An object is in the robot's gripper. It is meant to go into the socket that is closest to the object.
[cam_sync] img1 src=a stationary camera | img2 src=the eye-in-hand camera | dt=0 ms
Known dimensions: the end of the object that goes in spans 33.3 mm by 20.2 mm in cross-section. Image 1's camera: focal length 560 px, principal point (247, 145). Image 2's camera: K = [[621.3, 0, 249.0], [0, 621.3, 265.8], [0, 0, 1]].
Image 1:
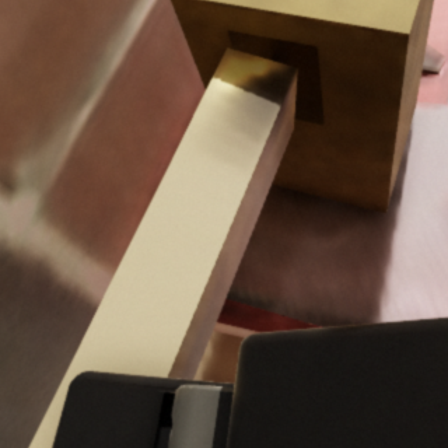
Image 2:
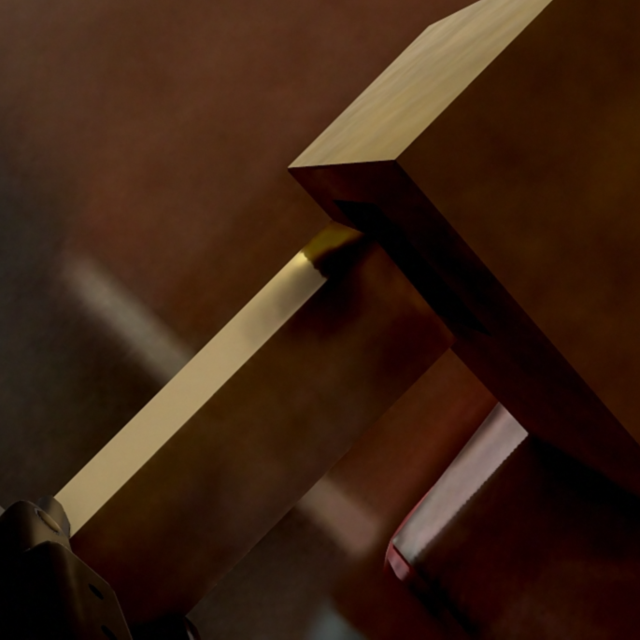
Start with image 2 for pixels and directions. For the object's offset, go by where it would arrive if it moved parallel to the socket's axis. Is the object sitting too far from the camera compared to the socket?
Yes
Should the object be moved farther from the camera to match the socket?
No
